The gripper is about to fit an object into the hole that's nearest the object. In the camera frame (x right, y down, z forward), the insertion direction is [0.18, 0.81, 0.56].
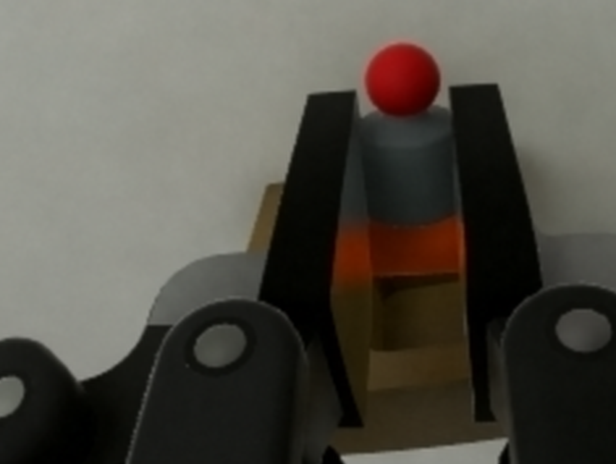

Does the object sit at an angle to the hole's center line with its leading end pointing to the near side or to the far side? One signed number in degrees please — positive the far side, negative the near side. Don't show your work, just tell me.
-5

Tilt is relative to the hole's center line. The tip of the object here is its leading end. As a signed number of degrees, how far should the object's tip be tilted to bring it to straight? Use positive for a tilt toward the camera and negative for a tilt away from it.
-5°

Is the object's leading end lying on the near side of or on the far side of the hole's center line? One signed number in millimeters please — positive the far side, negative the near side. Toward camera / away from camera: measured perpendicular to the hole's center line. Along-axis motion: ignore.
-5.3

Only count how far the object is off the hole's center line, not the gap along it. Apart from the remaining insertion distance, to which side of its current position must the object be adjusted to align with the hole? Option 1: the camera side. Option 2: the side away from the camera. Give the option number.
2

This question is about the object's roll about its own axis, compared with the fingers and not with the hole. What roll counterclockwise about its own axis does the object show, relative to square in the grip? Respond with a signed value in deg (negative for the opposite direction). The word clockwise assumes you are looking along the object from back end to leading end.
-1

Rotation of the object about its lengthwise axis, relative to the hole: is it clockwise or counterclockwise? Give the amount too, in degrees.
0°

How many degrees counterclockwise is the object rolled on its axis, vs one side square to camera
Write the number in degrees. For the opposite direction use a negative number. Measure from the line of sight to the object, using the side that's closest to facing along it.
-4

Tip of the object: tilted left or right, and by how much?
Left by 8°

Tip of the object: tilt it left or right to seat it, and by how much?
Right by 8°

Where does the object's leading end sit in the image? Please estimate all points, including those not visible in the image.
(417, 242)

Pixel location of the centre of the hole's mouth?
(426, 290)

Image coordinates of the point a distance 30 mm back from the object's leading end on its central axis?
(398, 51)

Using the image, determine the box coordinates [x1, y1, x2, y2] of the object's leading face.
[361, 207, 472, 283]

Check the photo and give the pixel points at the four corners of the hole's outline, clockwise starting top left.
(368, 251), (483, 233), (497, 336), (361, 355)

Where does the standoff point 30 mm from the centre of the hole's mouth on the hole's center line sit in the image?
(385, 150)

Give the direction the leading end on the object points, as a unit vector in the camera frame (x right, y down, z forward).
[0.06, 0.88, 0.47]

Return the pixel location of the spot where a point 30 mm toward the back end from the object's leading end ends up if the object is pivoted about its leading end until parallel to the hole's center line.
(367, 65)

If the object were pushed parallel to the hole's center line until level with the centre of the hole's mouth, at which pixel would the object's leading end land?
(437, 310)
